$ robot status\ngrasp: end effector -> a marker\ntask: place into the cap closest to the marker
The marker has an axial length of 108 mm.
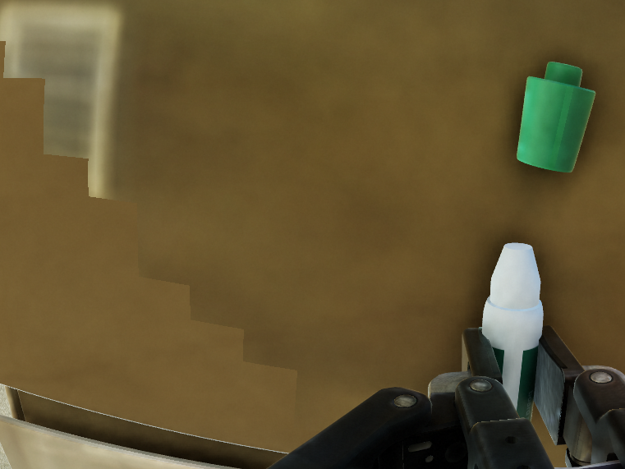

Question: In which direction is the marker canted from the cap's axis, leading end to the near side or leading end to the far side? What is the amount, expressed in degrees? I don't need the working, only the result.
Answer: far side, 2°
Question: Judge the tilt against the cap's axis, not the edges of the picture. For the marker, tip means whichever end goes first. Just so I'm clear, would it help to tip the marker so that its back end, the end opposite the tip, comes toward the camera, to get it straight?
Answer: No
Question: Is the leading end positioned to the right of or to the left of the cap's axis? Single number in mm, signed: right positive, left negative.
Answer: -2
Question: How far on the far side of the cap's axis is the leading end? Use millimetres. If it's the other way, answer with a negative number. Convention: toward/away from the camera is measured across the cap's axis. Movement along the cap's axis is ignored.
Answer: -3
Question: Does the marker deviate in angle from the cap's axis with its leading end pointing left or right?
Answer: left
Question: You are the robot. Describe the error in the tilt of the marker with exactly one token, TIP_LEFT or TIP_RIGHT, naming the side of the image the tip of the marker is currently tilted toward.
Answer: TIP_LEFT
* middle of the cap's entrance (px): [544, 164]
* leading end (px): [518, 246]
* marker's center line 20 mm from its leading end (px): [513, 312]
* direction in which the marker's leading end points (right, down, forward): [0.01, -0.97, -0.23]
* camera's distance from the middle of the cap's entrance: 15.2 cm
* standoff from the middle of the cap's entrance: 24 mm
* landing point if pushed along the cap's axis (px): [537, 164]
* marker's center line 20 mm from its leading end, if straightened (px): [502, 309]
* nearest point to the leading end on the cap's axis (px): [525, 245]
